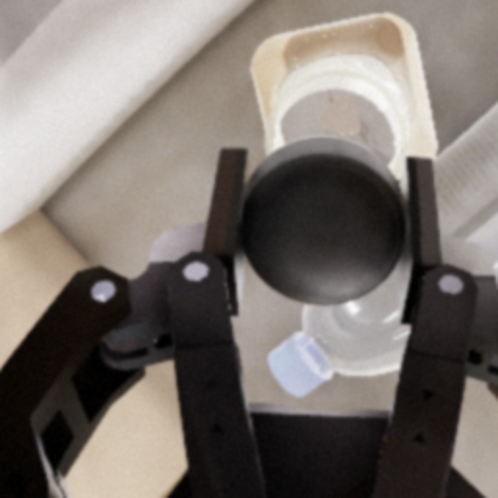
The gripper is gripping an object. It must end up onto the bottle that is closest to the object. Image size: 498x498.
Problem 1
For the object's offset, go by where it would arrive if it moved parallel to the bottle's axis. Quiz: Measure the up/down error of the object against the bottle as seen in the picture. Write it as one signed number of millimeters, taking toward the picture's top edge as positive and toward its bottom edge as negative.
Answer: -15 mm
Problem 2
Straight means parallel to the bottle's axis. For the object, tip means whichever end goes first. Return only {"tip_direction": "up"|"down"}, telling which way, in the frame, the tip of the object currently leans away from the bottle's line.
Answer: {"tip_direction": "up"}
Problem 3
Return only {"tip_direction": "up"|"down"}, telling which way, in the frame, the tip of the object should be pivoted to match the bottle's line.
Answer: {"tip_direction": "down"}
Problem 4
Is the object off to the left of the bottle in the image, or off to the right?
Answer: It's off to the left.
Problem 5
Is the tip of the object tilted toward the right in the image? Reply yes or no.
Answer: no
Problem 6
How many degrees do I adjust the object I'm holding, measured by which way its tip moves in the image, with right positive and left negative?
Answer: 3°
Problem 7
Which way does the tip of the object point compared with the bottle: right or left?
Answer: Left
